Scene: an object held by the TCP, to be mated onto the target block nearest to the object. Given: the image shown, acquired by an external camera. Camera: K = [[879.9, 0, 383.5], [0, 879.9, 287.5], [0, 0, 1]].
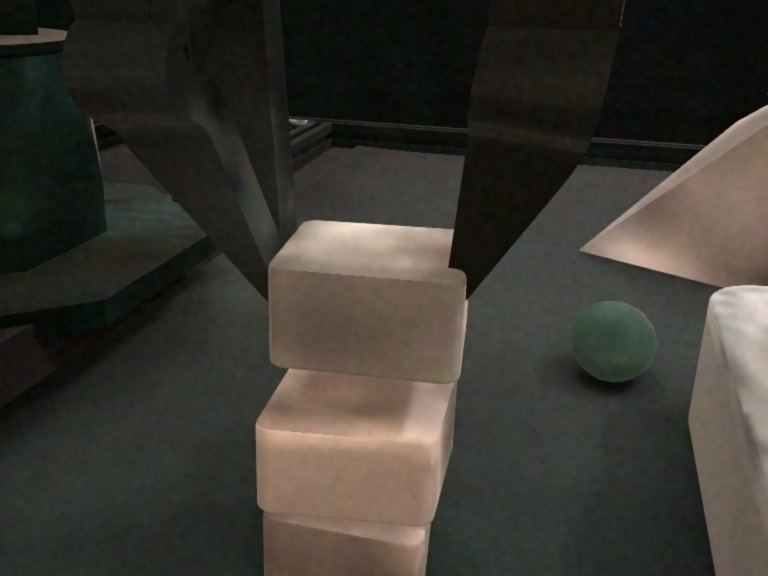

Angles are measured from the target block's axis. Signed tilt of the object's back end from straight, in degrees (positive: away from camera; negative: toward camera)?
+2°
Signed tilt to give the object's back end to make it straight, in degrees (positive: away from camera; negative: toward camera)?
-2°
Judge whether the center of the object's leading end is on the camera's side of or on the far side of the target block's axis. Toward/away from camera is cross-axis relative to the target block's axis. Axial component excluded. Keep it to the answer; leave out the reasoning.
camera's side
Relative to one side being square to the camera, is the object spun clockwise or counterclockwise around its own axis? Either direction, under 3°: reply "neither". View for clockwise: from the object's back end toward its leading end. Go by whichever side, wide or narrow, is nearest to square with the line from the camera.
clockwise
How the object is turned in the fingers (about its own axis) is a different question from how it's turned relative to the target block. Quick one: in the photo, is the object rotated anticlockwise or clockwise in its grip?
It's rotated anticlockwise in its grip.
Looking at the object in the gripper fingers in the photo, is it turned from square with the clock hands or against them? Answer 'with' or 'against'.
against
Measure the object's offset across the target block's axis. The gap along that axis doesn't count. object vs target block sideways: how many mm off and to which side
1.6 mm, right
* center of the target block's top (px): (363, 391)
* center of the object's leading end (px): (372, 341)
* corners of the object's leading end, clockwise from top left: (303, 305), (467, 317), (459, 387), (259, 371)
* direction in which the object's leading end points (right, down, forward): [-0.03, 0.95, 0.31]
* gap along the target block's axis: 15.2 mm
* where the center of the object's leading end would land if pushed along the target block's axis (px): (370, 403)
